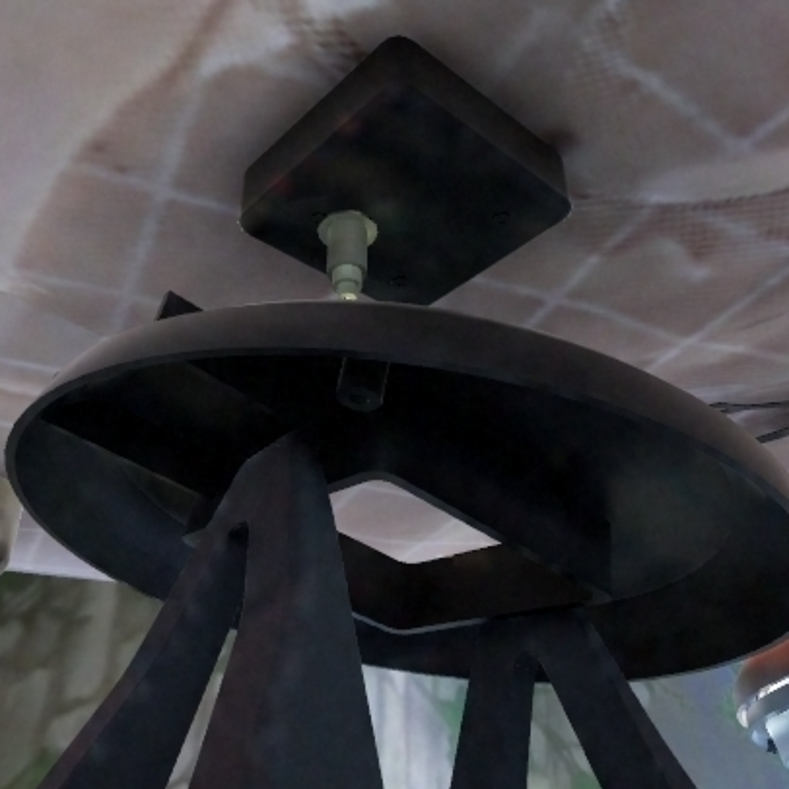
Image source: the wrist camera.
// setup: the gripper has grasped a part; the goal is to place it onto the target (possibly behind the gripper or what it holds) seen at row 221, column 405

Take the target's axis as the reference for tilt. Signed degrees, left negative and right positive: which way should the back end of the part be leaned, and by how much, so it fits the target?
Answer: +10°
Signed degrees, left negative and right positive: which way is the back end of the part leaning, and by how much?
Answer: -10°
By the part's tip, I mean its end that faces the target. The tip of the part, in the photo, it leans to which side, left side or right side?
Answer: right
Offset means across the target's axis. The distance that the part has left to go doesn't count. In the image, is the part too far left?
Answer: Yes
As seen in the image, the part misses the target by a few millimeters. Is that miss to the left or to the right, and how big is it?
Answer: To the left, 2.7 mm
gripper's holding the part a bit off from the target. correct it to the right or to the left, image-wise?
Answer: to the right
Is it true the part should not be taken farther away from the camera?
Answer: Yes
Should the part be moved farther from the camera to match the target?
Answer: No
